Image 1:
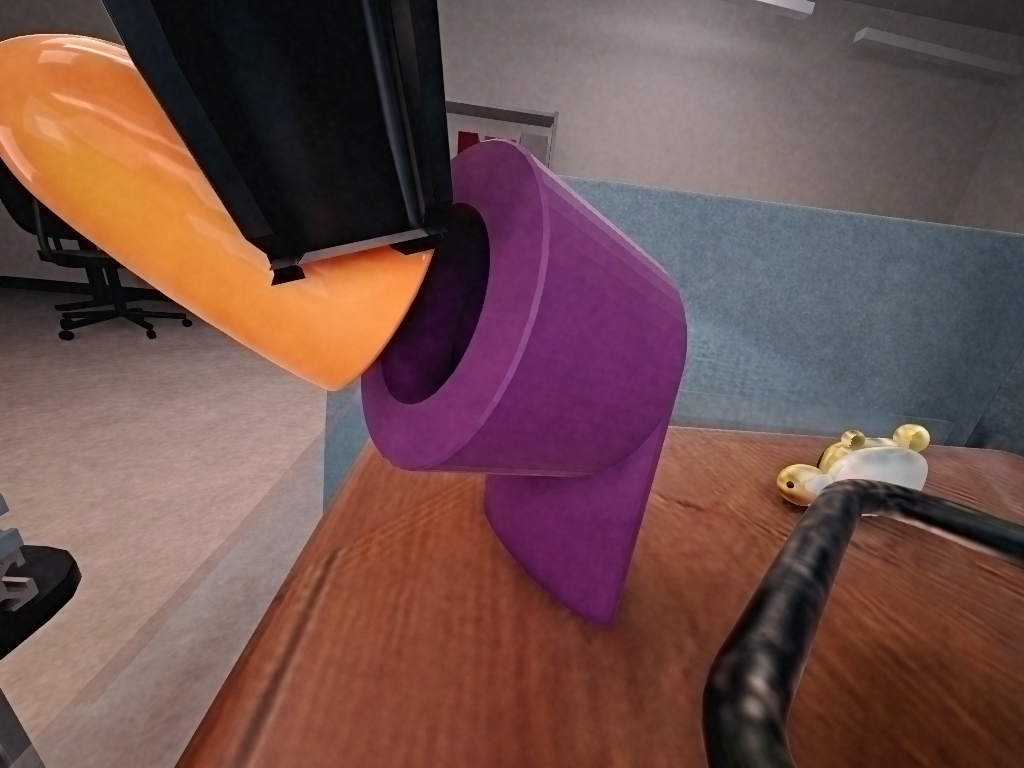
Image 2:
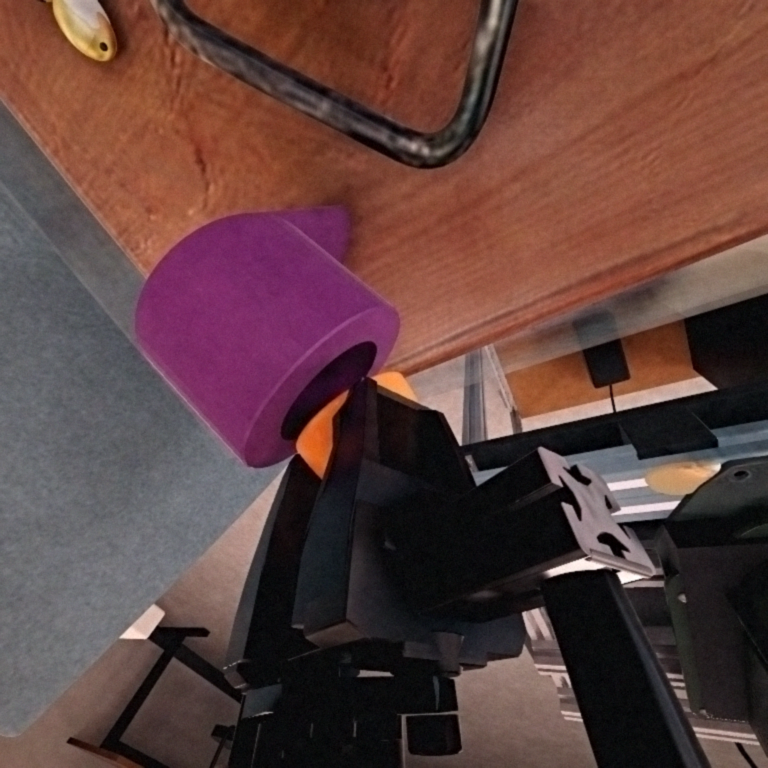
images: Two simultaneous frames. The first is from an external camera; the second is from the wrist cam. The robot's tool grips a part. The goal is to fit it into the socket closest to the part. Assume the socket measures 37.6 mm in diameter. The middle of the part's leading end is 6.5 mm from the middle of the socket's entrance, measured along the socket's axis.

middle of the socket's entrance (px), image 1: [425, 303]
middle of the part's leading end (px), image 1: [385, 298]
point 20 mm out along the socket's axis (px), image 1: [305, 259]
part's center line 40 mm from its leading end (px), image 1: [57, 110]
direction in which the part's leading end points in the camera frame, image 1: [0.70, 0.38, 0.61]
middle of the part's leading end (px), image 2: [349, 409]
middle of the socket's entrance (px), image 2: [332, 392]
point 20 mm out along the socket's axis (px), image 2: [382, 439]
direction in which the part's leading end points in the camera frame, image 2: [-0.59, -0.75, 0.30]
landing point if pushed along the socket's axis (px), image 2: [333, 394]
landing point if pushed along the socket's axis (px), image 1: [418, 310]
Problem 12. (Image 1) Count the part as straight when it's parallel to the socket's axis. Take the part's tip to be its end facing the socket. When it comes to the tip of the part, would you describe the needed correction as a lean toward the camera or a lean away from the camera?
Away
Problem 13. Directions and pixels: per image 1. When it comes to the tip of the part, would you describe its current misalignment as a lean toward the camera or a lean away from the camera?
Toward
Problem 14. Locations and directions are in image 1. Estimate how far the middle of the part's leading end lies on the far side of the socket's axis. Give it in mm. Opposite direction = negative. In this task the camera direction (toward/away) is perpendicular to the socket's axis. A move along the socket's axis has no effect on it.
2.0
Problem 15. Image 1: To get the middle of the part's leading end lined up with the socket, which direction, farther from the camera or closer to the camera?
closer
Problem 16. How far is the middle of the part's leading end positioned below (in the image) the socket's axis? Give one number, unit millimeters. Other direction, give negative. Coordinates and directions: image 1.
1.6
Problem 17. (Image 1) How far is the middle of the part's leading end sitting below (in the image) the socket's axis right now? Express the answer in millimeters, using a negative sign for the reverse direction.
1.6
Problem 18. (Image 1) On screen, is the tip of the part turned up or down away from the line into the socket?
down
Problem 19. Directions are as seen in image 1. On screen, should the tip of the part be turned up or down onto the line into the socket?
up
